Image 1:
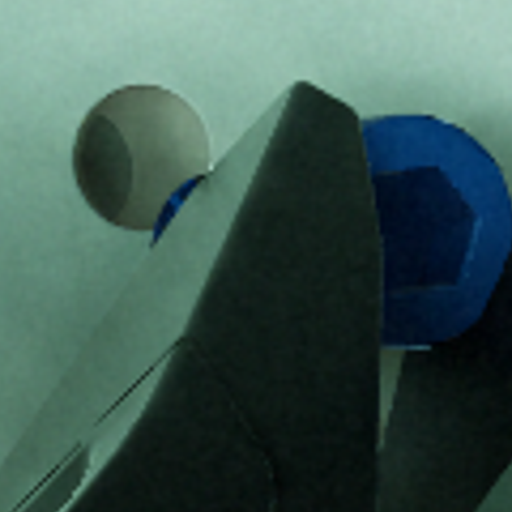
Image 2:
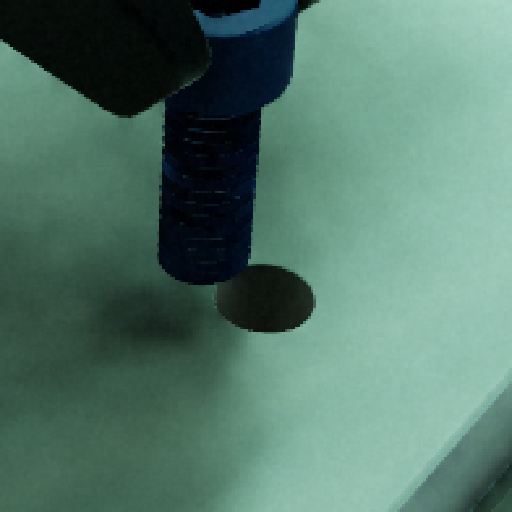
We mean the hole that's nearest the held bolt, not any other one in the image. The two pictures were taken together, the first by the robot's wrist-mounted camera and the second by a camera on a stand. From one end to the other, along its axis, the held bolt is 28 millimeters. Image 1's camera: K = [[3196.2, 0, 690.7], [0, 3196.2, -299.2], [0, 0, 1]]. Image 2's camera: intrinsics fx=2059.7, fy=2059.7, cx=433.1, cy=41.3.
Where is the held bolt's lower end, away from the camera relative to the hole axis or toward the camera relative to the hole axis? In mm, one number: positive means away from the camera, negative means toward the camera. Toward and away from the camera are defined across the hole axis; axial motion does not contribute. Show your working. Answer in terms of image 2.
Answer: Image 2: leading end at [203, 257], hole at [264, 297]
Image 1: leading end at [210, 240], hole at [144, 157]
Let g be the gap along the axis, d the offset away from image 2's camera, and s the offset to the right in image 2
s ≈ -5.8 mm
In image 2 it looks 2.8 mm out along the axis: 0.75 g + 0.66 d + 0.01 s = 2.8
In image 1 it looks 3.1 mm out along the axis: 0.36 g - 0.93 d + 0.01 s = 3.1
Solving: g = 5.1 mm, d = -1.4 mm
Final answer: -1.4
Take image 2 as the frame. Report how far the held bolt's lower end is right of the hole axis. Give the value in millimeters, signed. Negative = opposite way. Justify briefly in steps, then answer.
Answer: Leading end at [203, 257], hole at [264, 297]
Gap along the axis ≈ 5.1 mm
Pushed straight in, it lands at [199, 300]
Its miss has a component of 64.6 px left
Scale that way ≈ 11.16 px/mm
Offset = 64.6 / 11.16 = 5.8 mm
Final answer: -5.8
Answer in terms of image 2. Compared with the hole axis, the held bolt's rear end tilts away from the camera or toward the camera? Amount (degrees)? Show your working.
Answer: If it were straight, the held bolt would be seen about 50° from end-on
It's seen about 49° from end-on
Its rear end leans 50 - 49 = 1° toward the camera, so its leading end points away from the camera
Final answer: 1° toward
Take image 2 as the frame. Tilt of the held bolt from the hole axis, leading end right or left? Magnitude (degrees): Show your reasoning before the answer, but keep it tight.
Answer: Leading end at [203, 257]
20 mm back along its center line: [215, 74]
If it were straight, that would be at [223, 73]
The difference has a component of 8.2 px left
At about 12.15 px/mm, that's 8.2 / 12.15 = 0.7 mm
Its rear end leans asin(0.7 / 20) = 2° that way, so its leading end points right
Final answer: 2° right
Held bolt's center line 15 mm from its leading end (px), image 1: [312, 235]
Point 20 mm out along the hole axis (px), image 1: [267, 132]
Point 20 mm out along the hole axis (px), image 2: [288, 120]
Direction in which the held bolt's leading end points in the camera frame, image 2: [-0.11, 0.81, 0.57]
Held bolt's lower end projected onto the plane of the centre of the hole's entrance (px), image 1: [179, 244]
